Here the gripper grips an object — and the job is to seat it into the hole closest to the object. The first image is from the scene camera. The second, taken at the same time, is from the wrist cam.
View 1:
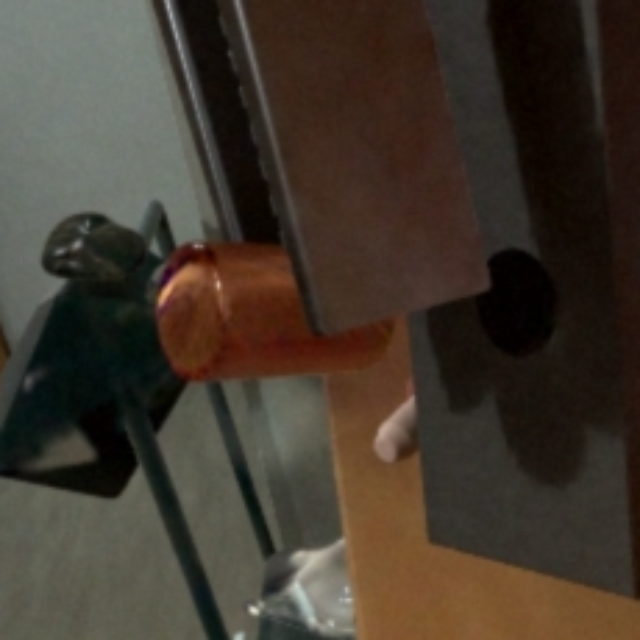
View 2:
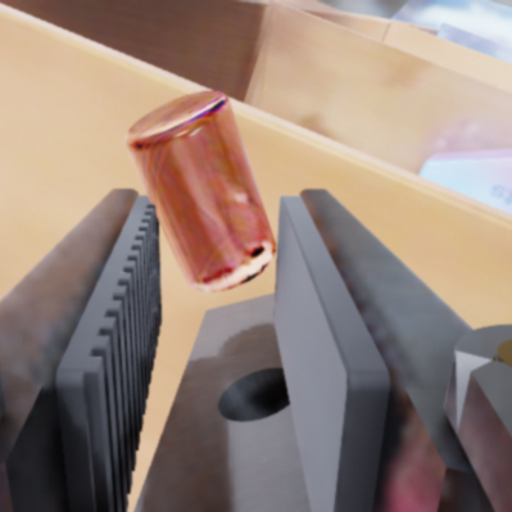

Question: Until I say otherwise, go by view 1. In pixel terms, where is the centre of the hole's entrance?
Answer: (515, 303)

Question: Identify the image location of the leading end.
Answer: (362, 310)

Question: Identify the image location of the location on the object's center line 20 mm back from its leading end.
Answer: (223, 311)

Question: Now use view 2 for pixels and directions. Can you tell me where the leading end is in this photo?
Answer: (231, 265)

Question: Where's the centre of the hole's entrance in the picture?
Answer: (259, 393)

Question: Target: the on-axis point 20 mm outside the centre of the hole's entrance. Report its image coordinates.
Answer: (223, 297)

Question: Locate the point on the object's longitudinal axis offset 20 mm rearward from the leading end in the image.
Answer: (185, 145)

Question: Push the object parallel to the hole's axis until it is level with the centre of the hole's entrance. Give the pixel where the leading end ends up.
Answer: (278, 397)

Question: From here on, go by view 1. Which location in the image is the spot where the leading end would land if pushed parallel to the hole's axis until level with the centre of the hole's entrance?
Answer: (494, 286)

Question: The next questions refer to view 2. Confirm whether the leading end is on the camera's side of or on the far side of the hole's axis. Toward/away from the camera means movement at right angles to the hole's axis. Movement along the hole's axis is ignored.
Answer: Camera's side

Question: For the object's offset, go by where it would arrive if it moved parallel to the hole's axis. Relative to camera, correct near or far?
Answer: Far

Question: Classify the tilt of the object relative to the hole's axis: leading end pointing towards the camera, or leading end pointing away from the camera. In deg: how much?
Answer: Away, 8 degrees

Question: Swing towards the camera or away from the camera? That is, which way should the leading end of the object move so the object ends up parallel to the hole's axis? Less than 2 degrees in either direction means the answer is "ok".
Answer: Towards

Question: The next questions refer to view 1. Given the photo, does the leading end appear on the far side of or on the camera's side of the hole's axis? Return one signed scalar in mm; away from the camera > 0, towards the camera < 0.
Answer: +3.4

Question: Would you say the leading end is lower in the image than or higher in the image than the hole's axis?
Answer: Higher
